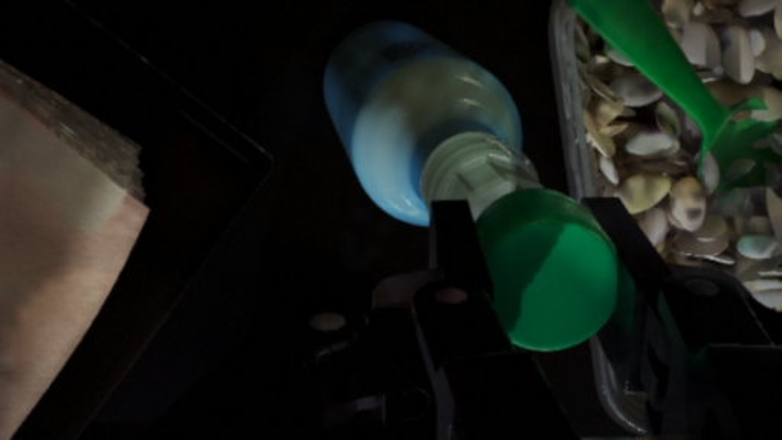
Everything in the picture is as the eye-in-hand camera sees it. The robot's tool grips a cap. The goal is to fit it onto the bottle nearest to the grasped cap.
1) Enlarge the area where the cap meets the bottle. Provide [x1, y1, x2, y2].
[410, 170, 620, 380]
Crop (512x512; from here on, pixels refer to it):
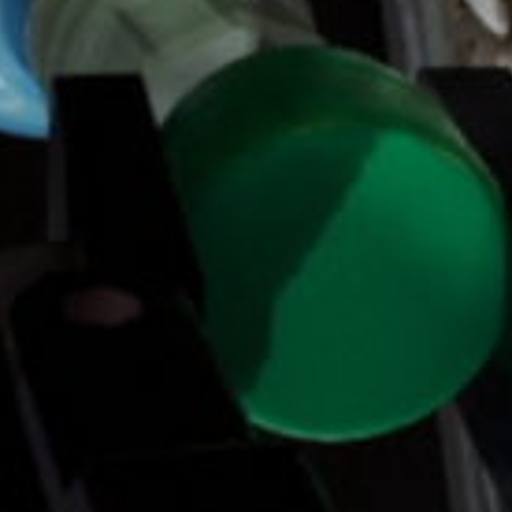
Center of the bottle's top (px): (236,130)
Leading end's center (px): (296,198)
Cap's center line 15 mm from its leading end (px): (335,266)
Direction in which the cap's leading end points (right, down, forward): [-0.03, -0.29, 0.96]
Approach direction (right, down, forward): [-0.16, -0.32, 0.93]
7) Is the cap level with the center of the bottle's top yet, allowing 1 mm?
No
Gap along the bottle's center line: 12.6 mm
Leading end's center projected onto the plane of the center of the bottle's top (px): (249,144)
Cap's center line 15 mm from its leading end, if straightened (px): (361,273)
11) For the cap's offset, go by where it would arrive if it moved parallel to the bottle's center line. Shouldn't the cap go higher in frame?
Yes
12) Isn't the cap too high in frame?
No
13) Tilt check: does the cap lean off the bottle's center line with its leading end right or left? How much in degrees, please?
Right, 7°
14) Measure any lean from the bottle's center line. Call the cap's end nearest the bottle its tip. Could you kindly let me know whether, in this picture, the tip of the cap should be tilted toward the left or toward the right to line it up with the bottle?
The tip should be tilted toward the left.
